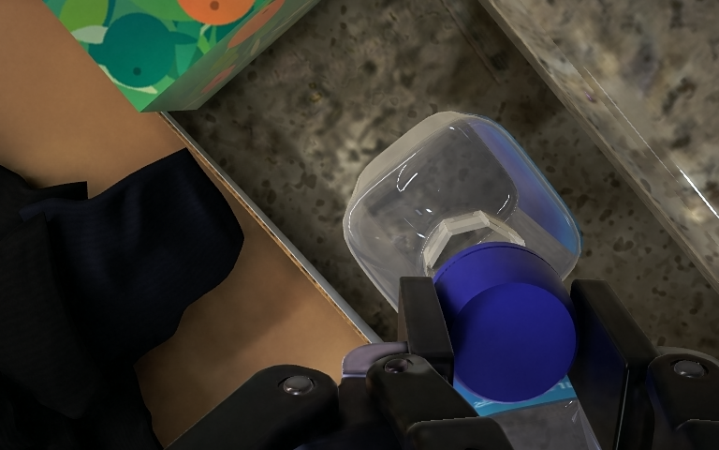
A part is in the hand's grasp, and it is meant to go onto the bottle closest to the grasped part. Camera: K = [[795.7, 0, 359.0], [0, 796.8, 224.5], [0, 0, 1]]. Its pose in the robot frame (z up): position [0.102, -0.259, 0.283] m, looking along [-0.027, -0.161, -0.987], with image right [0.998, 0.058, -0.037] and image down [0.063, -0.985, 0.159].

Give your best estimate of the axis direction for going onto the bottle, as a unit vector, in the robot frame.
[0.00, 0.00, -1.00]
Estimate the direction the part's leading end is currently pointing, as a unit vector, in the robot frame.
[-0.04, 0.06, -1.00]
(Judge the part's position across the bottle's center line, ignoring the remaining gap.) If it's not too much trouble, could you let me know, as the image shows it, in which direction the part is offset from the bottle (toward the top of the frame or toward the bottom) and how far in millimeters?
Toward the bottom of the frame, 4.4 mm
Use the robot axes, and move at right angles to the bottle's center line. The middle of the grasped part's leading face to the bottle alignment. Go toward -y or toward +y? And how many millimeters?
4.3 mm +y
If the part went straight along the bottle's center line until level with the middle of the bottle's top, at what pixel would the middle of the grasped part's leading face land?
[485, 291]
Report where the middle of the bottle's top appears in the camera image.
[480, 273]
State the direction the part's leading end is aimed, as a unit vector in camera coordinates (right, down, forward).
[0.00, -0.22, 0.98]
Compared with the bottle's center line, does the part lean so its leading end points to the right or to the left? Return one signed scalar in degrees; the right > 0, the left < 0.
-2
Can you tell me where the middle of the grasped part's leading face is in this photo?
[494, 308]
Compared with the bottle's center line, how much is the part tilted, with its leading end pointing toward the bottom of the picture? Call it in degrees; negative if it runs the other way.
-3
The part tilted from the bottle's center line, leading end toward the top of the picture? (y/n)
yes
